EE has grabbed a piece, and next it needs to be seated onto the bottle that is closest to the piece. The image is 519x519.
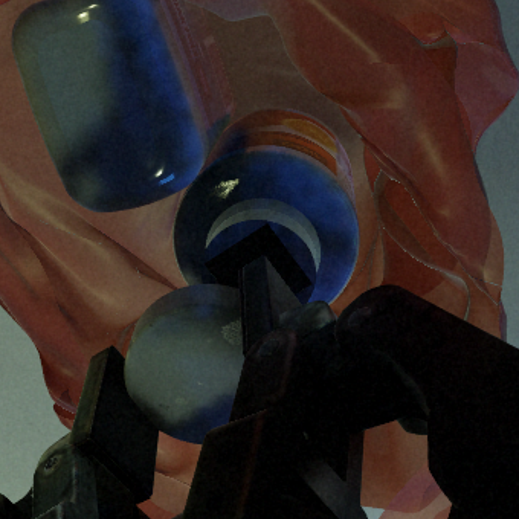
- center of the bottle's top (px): (258, 274)
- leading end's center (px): (209, 355)
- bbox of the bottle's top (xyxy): [200, 219, 316, 325]
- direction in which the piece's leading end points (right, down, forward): [0.05, -0.21, 0.98]
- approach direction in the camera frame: [0.14, -0.20, 0.97]
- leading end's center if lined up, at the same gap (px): (249, 314)
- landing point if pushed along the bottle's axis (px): (222, 312)
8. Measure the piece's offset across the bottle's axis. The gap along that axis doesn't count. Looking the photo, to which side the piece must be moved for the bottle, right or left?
Right
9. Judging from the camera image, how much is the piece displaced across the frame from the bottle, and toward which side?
6.6 mm toward the left
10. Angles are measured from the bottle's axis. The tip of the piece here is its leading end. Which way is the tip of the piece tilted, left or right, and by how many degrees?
Left, 5 degrees
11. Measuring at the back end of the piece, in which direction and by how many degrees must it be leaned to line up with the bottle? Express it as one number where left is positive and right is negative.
+5°
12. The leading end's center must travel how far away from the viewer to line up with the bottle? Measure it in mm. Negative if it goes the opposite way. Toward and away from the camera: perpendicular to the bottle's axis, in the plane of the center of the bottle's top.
-13.8
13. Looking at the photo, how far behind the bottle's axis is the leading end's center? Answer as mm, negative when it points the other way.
13.8
